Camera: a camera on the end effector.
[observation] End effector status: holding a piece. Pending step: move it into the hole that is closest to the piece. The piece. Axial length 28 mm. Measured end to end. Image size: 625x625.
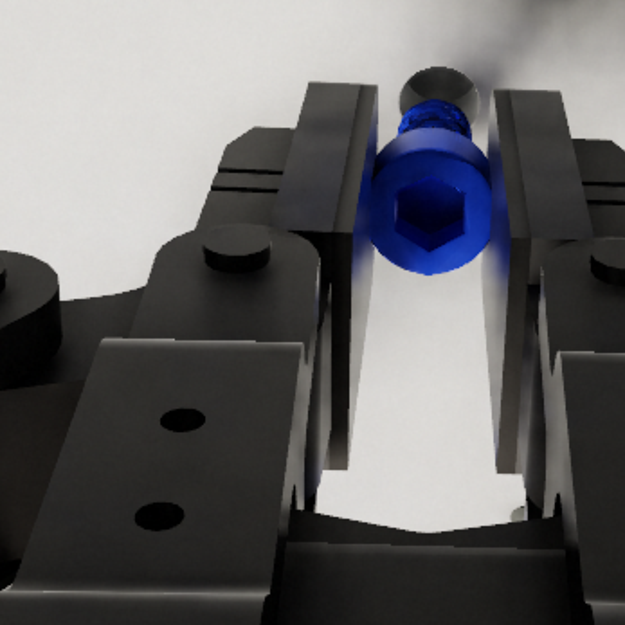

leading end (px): (434, 133)
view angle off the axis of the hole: 28 degrees

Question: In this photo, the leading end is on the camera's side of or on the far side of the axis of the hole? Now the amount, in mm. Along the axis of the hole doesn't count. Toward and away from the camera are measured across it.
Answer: far side, 2 mm

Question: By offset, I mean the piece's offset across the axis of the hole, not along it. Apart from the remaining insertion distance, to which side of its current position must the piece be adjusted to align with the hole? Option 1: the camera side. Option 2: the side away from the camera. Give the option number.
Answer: 1
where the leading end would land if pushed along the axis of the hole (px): (435, 120)

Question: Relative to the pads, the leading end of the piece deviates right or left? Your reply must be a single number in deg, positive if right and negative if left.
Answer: 1

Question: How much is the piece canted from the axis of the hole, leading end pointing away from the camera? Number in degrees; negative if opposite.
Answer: 13
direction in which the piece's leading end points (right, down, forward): [-0.01, -0.30, 0.95]
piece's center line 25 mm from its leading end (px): (430, 203)
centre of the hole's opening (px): (439, 103)
